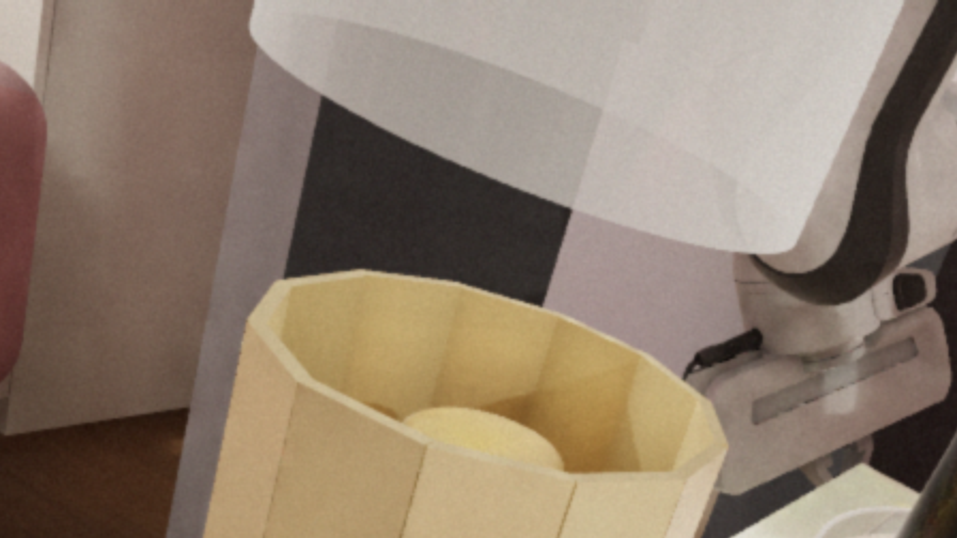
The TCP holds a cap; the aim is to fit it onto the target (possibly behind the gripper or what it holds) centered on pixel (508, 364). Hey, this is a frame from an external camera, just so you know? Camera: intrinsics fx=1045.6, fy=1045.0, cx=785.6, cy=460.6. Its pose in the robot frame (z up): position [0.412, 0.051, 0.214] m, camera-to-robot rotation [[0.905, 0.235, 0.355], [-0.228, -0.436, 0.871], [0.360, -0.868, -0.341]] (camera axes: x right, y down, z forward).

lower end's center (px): (547, 132)
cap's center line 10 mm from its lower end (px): (585, 22)
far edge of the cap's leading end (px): (562, 95)
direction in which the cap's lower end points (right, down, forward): [-0.41, 0.84, 0.36]
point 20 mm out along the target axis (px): (570, 154)
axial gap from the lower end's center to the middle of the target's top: 20.3 mm
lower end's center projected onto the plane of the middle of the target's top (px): (488, 337)
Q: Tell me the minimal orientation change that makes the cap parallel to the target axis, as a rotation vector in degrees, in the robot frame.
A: [-2, -2, 0]
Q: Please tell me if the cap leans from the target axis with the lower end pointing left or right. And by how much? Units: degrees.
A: 2.5 degrees left
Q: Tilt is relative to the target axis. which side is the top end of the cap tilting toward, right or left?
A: right
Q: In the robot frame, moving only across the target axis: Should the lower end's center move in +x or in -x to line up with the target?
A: +x
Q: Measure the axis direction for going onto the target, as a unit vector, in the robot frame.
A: [0.00, 0.00, -1.00]
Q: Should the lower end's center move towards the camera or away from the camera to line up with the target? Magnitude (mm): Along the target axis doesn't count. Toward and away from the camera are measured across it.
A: 5.8 mm towards
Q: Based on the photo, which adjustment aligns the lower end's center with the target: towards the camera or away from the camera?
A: towards
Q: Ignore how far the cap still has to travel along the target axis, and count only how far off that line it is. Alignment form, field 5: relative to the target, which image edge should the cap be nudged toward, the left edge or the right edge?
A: Right edge
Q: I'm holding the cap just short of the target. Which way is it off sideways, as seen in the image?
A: Left.
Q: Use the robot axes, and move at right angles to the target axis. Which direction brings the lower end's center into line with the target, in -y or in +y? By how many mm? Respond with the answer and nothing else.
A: 6.0 mm -y
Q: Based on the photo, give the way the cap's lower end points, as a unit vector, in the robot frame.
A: [-0.04, 0.04, -1.00]
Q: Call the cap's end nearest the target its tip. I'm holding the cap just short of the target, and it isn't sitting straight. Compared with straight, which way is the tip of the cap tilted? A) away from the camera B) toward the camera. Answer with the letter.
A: A
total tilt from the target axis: 3.3 degrees
